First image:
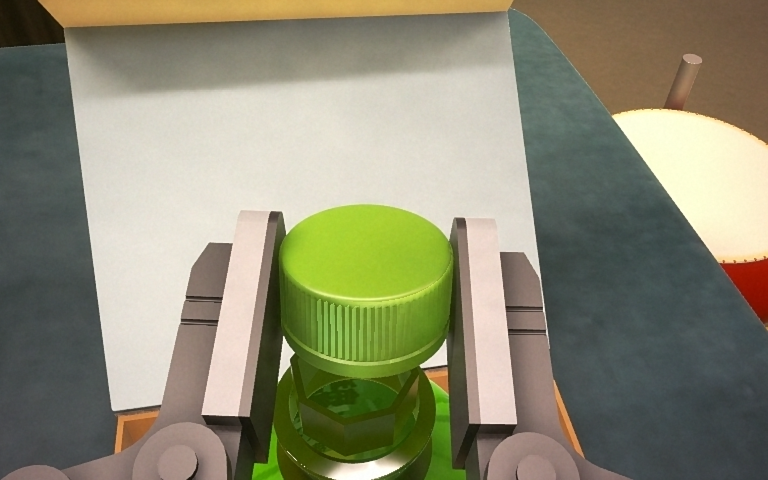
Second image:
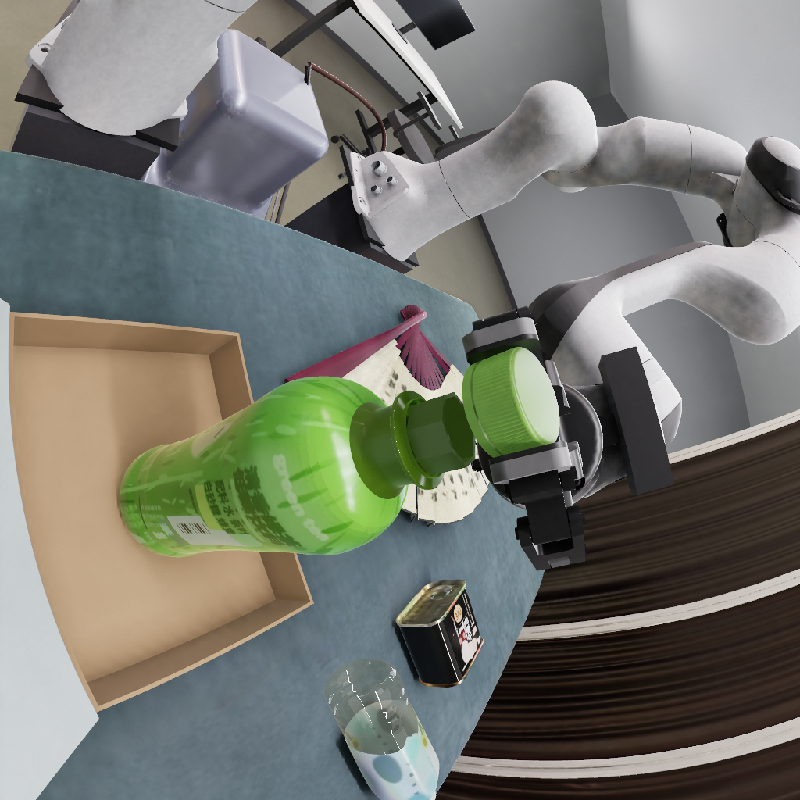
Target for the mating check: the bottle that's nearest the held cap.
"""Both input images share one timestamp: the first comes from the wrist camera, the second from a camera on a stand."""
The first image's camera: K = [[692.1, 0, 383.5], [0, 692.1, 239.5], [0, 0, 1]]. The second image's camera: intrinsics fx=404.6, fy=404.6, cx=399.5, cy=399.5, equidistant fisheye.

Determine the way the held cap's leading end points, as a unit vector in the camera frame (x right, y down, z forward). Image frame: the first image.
[-0.02, 0.83, 0.56]
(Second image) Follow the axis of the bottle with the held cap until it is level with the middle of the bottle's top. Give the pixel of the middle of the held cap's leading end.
(456, 421)
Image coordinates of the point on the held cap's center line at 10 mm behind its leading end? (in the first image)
(366, 274)
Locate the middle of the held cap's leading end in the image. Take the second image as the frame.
(492, 410)
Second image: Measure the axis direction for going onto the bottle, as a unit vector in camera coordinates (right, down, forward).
[-0.83, 0.28, 0.48]
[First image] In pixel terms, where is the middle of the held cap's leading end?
(365, 318)
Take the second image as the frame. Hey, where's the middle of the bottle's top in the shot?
(460, 428)
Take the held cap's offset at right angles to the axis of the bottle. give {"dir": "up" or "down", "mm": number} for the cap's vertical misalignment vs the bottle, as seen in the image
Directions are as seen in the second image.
{"dir": "up", "mm": 2}
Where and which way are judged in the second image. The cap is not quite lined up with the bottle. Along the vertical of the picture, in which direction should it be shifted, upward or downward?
Downward
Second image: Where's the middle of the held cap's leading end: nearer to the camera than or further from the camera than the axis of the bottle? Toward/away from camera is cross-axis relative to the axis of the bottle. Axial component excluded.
nearer
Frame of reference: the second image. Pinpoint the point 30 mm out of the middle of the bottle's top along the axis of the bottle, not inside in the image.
(551, 401)
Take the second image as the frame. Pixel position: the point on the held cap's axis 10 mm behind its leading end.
(520, 400)
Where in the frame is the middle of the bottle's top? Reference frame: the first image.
(354, 366)
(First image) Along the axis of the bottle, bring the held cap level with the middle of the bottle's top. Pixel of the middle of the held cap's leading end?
(365, 356)
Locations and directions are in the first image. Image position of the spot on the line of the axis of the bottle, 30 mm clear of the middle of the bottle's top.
(353, 262)
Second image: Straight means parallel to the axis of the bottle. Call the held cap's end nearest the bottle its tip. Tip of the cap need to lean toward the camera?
Yes
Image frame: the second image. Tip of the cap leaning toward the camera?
No
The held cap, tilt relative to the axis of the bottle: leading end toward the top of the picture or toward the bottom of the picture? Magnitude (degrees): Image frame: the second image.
2° down
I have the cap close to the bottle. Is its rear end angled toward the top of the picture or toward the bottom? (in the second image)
Top
